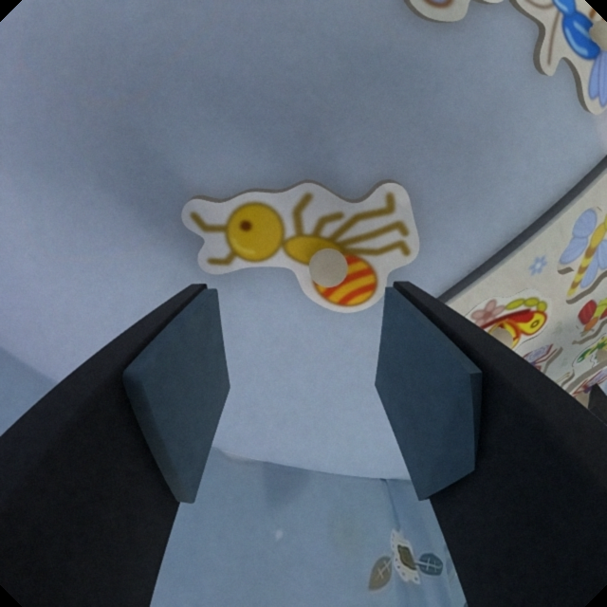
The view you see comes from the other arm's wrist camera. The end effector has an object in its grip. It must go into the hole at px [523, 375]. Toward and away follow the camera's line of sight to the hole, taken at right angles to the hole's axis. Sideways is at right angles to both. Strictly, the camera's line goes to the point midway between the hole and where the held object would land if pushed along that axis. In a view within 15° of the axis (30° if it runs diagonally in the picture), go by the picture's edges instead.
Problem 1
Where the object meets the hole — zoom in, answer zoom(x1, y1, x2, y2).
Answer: zoom(367, 210, 607, 450)
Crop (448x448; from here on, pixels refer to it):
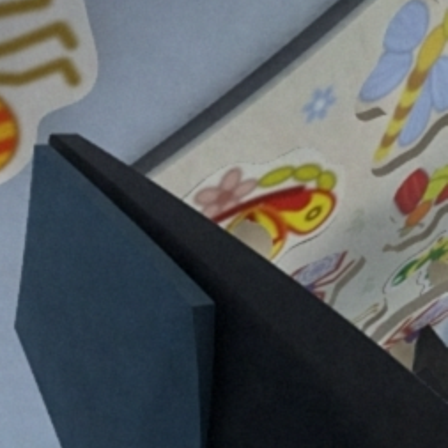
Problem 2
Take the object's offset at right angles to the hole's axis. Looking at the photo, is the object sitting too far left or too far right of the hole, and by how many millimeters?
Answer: Too far right, 28 mm
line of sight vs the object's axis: 79 degrees
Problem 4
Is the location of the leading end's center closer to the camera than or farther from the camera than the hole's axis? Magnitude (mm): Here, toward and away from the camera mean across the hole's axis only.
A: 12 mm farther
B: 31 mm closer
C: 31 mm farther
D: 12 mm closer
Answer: D
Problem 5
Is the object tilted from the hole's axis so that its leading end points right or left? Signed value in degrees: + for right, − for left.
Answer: 1
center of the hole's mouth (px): (292, 308)
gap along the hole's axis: 35 mm
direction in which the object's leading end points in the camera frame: [-0.02, -0.69, 0.73]
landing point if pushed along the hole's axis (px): (346, 257)
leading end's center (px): (391, 339)
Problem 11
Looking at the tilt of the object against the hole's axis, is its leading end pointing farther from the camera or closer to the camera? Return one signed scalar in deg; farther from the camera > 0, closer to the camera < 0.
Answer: 0
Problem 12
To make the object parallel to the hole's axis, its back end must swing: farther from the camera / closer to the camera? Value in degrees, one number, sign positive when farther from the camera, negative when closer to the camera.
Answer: 0
